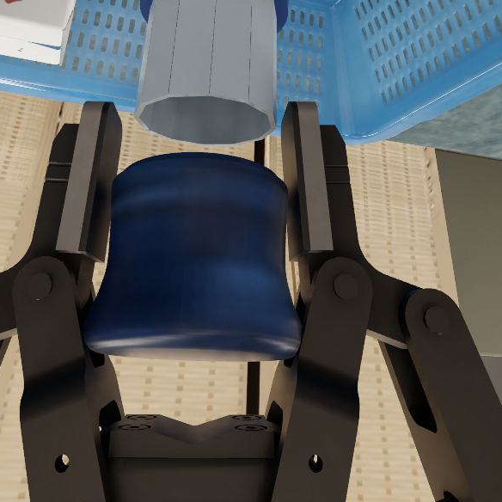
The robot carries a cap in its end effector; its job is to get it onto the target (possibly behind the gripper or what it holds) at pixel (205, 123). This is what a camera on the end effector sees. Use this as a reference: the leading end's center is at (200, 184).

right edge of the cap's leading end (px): (278, 187)
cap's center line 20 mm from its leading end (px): (196, 265)
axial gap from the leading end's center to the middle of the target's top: 0.0160 m
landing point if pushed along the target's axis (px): (205, 126)
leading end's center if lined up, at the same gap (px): (200, 181)

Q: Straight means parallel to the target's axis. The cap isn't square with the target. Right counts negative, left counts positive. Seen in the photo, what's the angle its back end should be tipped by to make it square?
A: 2°

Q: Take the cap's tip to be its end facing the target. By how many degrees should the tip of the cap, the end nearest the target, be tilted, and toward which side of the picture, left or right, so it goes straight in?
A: 2° to the right

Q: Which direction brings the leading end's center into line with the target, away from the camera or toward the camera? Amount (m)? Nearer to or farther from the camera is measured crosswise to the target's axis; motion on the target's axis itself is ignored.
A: toward, 0.0027 m

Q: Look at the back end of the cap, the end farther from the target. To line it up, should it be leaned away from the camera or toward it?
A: Away

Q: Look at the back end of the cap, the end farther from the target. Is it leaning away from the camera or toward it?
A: Toward it
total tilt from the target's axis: 6°
